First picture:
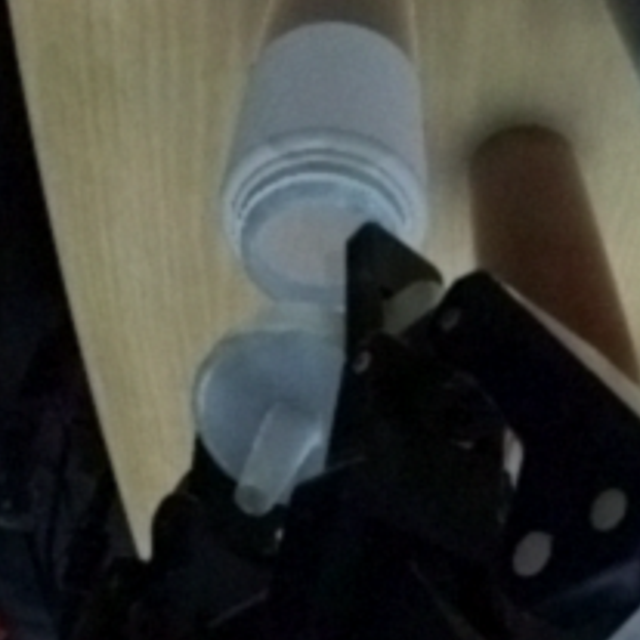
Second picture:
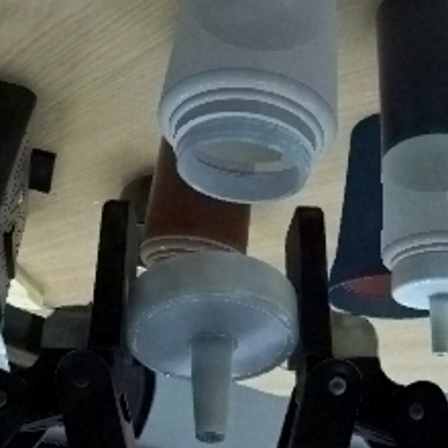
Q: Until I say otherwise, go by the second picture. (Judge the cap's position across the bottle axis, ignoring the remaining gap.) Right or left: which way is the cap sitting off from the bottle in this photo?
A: left
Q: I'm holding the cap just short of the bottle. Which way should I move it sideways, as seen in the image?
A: Right.
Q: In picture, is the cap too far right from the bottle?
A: No
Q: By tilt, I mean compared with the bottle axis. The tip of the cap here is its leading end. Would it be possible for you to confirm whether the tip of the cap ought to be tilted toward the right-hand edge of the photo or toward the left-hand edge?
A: It ought to be tilted toward the right-hand edge.
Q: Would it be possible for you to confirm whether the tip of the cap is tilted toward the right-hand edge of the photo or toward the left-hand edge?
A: It is tilted toward the left-hand edge.
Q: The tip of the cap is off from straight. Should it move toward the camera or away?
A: toward
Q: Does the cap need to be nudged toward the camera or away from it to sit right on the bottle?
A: Toward it
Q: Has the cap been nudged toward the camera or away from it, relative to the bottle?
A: Away from it
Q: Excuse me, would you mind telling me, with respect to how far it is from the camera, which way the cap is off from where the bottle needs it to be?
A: Too far from the camera
